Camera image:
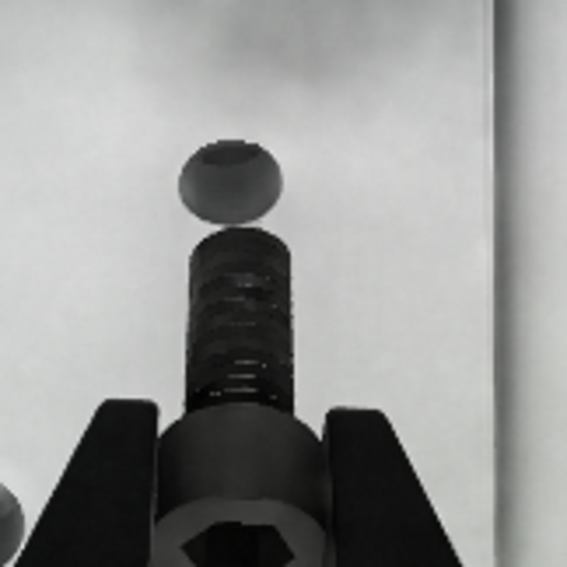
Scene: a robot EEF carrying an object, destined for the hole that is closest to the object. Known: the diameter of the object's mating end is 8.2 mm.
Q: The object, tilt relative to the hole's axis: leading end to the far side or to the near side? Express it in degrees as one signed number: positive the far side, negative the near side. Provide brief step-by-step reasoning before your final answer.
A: If it were straight, the object would be seen about 39° from end-on
It's seen about 45° from end-on
Its tail end leans 45 - 39 = 6° to the far side, so its leading end points to the near side
Answer: -6

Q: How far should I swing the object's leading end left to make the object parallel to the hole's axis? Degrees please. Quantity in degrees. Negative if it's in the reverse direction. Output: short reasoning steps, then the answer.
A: Leading end at (240, 259)
20 mm back along its center line: (238, 456)
If it were straight, that would be at (257, 434)
The difference has a component of 20.4 px left
At about 14.04 px/mm, that's 20.4 / 14.04 = 1.5 mm
Its tail end leans asin(1.5 / 20) = 4° that way, so its leading end points right
Answer: 4

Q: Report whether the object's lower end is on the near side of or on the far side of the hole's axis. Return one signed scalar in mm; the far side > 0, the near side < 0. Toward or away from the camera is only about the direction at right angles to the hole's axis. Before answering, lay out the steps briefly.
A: Leading end at (240, 259), hole at (230, 184)
Gap along the axis ≈ 12.9 mm
Pushed straight in, it lands at (231, 165)
Its miss has a component of 18.3 px to the near side
Scale that way ≈ 9.4 px/mm
Offset = 18.3 / 9.4 = 1.9 mm
Answer: -1.9

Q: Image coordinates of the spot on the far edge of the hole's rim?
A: (234, 225)

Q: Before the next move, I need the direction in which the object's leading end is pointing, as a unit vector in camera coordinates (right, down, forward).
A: [0.01, -0.64, 0.77]

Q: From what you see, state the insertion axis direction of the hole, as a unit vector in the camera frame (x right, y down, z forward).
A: [-0.06, -0.55, 0.83]

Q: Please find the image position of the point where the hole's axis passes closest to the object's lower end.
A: (239, 278)
